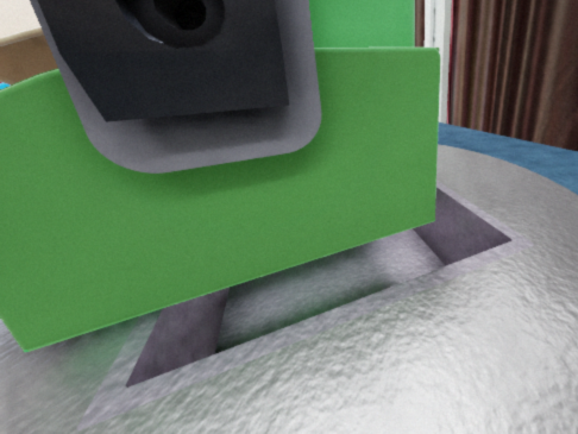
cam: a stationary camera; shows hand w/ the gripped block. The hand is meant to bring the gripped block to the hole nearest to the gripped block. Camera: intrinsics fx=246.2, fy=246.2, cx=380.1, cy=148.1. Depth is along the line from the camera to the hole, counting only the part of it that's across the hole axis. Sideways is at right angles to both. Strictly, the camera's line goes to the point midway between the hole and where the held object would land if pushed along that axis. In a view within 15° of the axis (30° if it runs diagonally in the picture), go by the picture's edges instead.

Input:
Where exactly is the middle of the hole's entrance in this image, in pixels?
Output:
[332, 204]
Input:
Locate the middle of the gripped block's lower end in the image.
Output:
[278, 193]
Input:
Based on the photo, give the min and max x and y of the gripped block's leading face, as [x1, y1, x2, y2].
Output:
[21, 147, 436, 356]
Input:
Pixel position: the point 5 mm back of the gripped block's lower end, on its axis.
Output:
[275, 177]
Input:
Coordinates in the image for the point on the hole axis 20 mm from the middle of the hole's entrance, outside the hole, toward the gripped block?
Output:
[324, 135]
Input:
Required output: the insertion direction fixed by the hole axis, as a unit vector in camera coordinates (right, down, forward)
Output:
[0.04, 0.95, 0.30]
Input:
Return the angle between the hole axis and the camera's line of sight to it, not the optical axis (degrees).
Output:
61°
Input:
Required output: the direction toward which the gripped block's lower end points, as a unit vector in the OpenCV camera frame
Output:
[0.04, 0.95, 0.31]
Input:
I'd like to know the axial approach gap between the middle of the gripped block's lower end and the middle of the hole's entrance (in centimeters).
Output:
0.34 cm
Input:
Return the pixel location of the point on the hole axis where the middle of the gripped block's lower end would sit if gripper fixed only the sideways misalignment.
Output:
[331, 194]
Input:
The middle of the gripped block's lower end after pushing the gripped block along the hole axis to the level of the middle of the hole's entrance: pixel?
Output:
[280, 203]
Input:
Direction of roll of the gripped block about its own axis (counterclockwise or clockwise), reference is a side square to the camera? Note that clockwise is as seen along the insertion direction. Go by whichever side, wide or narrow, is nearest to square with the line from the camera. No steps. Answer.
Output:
Clockwise
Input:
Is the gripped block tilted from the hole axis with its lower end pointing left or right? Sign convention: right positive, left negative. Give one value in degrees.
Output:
0
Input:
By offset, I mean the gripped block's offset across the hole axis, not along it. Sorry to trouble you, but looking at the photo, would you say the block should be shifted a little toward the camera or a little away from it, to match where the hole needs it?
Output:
toward
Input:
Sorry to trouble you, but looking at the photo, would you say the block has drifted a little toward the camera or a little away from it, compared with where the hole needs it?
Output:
away
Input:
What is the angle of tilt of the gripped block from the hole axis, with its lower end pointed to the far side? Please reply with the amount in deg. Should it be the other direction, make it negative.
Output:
1
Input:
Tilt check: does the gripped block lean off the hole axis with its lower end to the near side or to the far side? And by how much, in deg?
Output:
Far side, 1°
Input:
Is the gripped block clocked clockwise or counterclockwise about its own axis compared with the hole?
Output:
Counterclockwise
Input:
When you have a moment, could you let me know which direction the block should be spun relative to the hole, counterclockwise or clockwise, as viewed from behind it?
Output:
Clockwise
